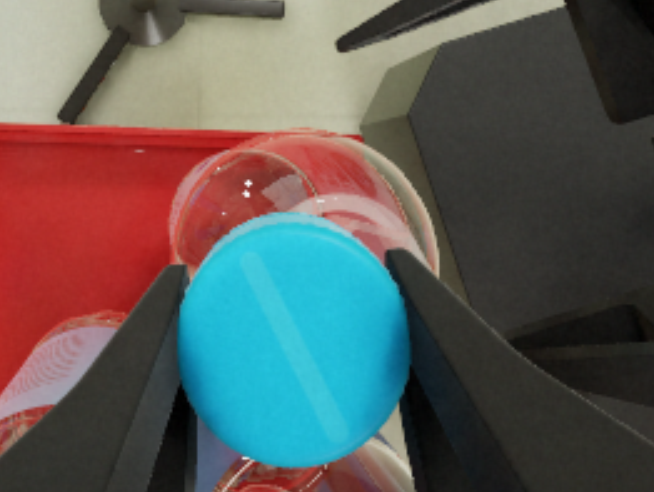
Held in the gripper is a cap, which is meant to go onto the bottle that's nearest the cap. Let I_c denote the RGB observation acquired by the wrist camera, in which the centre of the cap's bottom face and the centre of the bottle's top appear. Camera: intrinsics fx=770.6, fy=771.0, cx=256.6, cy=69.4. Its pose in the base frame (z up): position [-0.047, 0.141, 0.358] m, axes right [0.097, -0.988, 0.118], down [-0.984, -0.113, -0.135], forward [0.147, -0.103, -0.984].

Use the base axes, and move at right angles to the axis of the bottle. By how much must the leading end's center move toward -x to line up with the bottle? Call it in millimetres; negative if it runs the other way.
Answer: -2.4
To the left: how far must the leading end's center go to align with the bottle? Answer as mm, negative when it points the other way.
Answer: -13.4
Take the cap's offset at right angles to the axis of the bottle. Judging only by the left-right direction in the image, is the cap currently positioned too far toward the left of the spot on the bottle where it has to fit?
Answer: Yes
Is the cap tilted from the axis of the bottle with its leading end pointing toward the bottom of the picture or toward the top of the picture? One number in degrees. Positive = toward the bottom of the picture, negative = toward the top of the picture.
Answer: 0
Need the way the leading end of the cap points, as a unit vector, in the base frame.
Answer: [0.01, -0.13, -0.99]
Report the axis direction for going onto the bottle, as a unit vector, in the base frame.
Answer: [0.00, 0.00, -1.00]
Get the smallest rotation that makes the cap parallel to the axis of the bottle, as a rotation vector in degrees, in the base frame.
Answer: [8, 1, 0]
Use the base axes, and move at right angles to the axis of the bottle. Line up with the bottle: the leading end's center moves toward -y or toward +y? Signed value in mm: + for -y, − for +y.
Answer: 13.2
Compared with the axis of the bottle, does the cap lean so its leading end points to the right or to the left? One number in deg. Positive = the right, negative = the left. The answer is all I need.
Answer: 8
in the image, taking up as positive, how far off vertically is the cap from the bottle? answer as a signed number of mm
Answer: -1.1 mm
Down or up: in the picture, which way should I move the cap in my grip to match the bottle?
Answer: up
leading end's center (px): (289, 314)
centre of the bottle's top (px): (367, 298)
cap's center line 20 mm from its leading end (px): (293, 344)
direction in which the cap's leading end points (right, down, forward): [0.02, 0.14, 0.99]
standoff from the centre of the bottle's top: 6.4 mm
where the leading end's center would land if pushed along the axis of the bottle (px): (282, 307)
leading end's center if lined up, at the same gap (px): (378, 305)
